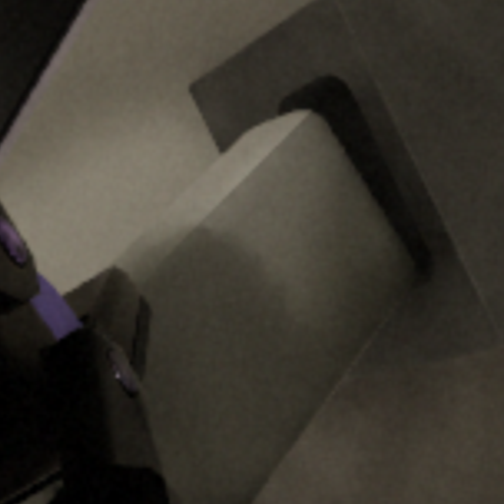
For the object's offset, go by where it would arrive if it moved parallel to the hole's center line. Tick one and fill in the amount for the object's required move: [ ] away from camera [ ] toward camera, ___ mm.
Away from camera, 2 mm
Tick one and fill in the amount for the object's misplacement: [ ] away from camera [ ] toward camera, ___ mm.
Toward camera, 2 mm
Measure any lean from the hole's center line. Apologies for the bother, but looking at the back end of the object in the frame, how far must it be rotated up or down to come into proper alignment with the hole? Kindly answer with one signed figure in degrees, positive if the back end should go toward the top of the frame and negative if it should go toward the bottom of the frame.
+15°
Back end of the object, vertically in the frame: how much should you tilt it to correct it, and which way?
15°, up
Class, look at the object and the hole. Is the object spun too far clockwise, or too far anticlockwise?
clockwise
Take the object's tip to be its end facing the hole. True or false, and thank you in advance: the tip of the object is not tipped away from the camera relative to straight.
False
